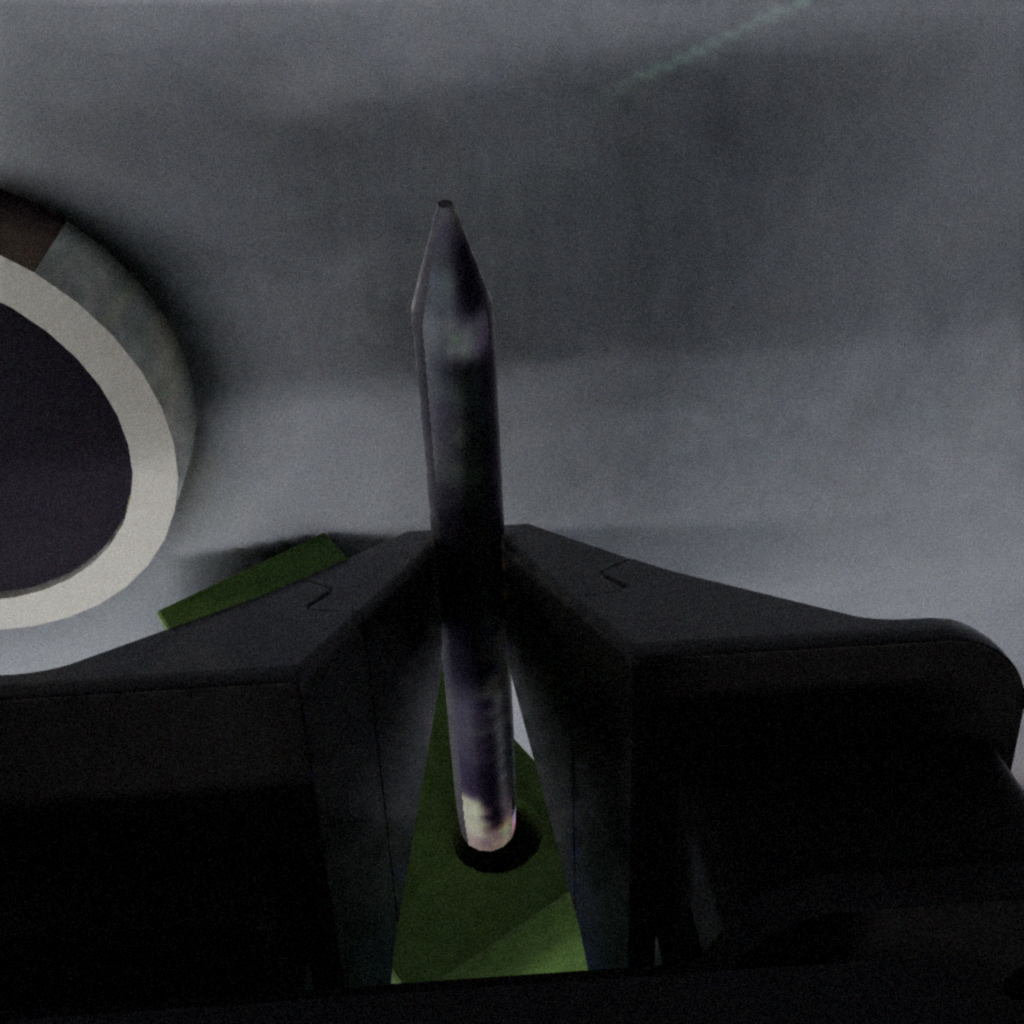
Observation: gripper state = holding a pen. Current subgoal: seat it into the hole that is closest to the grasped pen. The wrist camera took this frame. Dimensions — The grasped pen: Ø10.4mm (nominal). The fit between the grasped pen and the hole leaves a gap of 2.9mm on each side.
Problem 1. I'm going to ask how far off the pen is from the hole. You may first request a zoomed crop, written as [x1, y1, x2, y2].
[390, 680, 640, 930]
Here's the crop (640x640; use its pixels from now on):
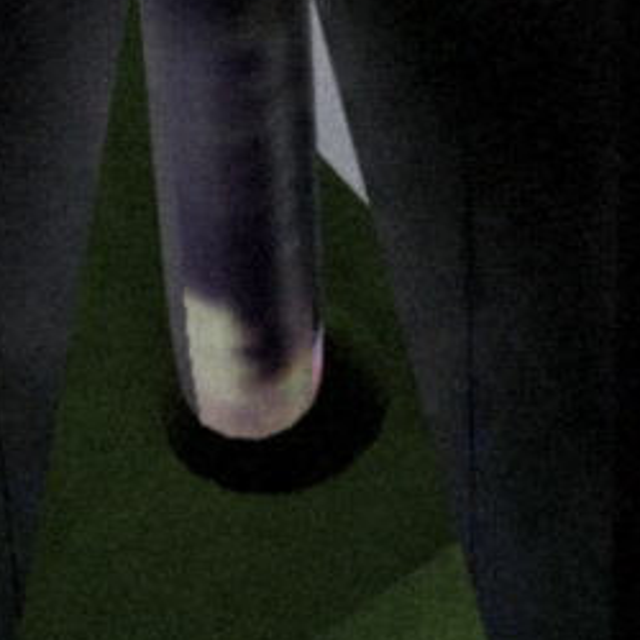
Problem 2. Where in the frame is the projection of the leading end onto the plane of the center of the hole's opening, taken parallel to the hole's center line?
[251, 388]
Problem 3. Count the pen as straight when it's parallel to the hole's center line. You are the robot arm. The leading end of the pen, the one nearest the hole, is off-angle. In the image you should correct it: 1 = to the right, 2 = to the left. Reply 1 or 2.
1
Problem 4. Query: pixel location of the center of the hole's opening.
[274, 391]
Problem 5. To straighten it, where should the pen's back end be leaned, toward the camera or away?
It should be leaned away from the camera.
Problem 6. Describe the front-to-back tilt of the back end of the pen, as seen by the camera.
Leaning toward the camera
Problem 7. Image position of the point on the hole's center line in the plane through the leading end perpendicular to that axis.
[273, 386]
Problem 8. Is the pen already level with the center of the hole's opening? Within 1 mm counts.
yes
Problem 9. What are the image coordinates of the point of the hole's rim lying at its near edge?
[292, 493]
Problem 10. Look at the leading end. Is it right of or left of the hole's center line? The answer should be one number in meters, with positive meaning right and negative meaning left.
-0.001
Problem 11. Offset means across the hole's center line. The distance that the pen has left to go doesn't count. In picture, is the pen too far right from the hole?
No
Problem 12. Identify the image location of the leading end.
[250, 383]
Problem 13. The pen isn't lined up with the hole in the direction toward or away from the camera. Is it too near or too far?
Too far
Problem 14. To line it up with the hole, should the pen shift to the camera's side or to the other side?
the camera's side
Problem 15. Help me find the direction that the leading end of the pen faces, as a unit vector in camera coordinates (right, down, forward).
[0.02, 0.71, 0.71]
